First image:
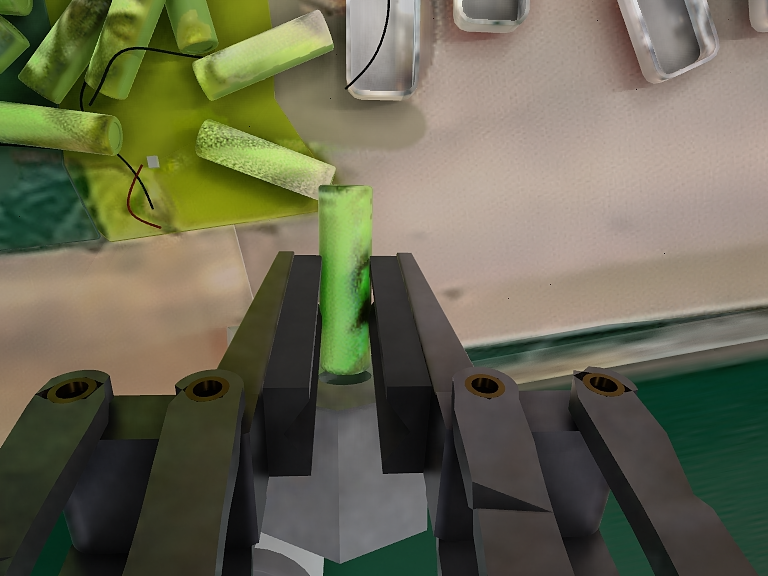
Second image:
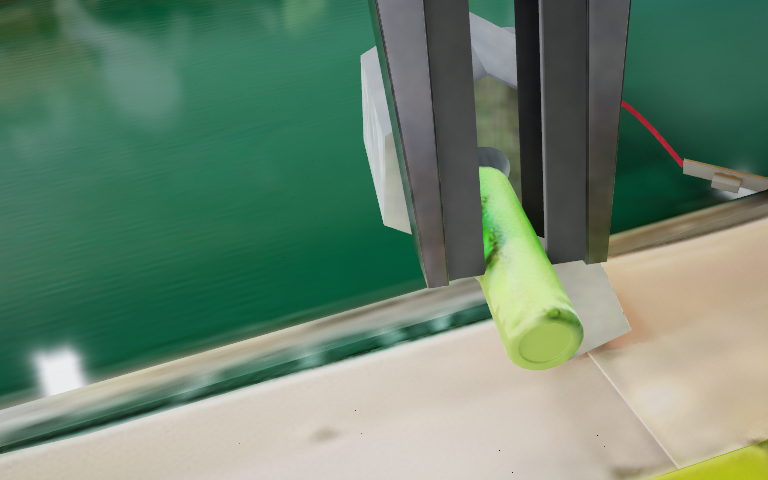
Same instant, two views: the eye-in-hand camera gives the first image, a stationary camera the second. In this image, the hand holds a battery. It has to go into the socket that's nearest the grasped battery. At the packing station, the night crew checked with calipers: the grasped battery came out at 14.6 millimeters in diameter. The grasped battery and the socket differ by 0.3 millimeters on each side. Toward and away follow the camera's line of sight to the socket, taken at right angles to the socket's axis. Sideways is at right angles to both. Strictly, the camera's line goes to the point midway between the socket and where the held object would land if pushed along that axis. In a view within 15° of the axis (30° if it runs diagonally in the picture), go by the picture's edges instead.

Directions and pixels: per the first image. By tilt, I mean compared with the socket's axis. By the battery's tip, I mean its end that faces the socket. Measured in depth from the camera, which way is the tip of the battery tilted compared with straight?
Away from the camera
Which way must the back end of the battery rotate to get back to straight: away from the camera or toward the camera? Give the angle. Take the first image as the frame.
Away from the camera, 4°
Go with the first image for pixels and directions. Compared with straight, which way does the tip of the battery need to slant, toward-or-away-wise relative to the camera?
Toward the camera
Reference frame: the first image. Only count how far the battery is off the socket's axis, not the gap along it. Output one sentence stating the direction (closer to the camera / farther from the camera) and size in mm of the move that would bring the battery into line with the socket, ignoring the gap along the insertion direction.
Move it 4.1 mm closer to the camera.
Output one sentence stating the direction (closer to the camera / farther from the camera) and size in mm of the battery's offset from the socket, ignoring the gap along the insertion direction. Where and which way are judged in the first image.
The battery is 4.1 mm farther from the camera.
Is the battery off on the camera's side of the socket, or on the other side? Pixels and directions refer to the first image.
the other side
